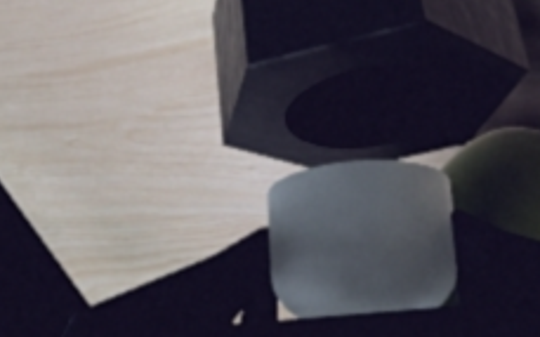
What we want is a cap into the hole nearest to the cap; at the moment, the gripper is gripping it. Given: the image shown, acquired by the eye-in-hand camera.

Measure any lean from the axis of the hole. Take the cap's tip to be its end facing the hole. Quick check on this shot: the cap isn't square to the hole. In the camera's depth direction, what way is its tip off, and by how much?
Toward the camera, 4°
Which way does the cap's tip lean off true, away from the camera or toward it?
Toward
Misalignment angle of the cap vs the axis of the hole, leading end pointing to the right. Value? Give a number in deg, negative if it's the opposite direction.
5
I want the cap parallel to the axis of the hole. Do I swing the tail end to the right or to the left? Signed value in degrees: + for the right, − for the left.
5
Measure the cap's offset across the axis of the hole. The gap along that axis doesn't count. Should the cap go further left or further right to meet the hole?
right
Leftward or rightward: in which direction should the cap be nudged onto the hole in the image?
Rightward
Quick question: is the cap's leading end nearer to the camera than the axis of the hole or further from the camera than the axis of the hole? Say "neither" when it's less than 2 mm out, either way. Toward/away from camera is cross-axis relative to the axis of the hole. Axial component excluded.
nearer
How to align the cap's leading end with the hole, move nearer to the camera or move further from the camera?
further
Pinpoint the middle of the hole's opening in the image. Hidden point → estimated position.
[371, 110]
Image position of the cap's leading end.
[358, 189]
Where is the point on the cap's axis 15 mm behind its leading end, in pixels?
[362, 251]
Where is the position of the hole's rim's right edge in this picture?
[457, 97]
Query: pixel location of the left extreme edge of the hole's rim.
[286, 124]
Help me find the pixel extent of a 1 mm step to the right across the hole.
3.9
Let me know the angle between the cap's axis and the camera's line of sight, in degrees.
72
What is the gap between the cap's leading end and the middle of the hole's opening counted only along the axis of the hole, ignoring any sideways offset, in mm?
24.2
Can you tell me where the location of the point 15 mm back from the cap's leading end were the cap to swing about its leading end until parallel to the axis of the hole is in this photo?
[367, 249]
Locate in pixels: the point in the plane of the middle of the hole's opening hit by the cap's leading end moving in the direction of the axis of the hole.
[344, 101]
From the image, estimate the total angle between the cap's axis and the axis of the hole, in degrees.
6
